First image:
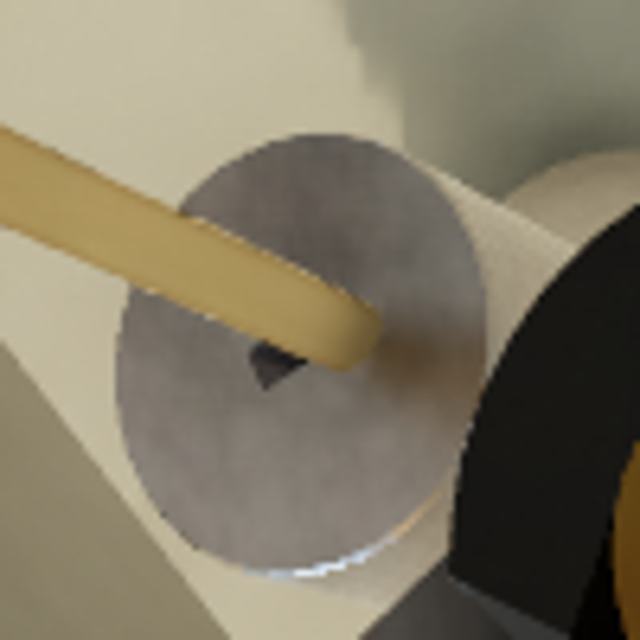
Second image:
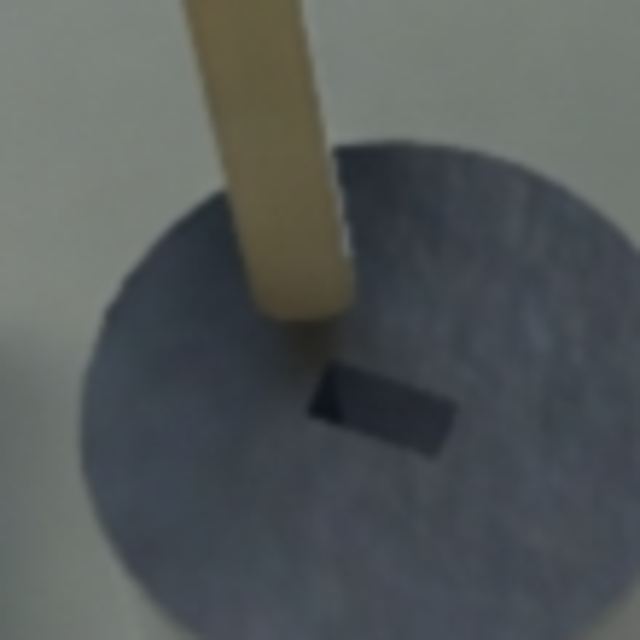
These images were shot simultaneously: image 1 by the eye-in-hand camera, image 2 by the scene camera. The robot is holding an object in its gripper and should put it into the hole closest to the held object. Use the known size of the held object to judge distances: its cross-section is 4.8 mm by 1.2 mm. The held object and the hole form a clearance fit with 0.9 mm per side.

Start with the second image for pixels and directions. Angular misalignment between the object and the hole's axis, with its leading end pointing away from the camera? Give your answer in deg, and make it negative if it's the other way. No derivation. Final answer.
-2
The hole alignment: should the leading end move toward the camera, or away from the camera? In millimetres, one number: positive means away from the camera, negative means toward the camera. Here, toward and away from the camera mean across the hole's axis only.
-5
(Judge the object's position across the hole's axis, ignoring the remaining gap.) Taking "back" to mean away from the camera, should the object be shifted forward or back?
forward
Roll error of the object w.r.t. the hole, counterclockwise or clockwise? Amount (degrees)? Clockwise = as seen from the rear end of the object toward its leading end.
25° counterclockwise
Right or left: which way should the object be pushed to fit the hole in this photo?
It should be pushed to the right.
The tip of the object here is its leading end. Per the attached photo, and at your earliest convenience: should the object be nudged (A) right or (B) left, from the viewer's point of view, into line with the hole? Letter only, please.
A
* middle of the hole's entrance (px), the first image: [293, 345]
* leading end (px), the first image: [366, 344]
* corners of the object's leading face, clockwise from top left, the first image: [379, 309], [392, 319], [354, 379], [341, 368]
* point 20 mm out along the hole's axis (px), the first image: [123, 276]
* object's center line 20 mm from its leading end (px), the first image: [212, 272]
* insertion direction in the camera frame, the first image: [0.55, 0.39, 0.74]
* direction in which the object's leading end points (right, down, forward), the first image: [0.52, 0.39, 0.76]
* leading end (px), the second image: [308, 309]
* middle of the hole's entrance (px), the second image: [382, 409]
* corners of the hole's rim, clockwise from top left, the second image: [329, 359], [461, 403], [437, 460], [304, 414]
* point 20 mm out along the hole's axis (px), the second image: [360, 228]
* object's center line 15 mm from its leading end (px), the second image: [277, 161]
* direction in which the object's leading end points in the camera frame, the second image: [0.25, 0.42, 0.87]
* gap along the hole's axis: 1 mm
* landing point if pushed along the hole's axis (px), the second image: [309, 316]
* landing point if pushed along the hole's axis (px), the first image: [373, 346]
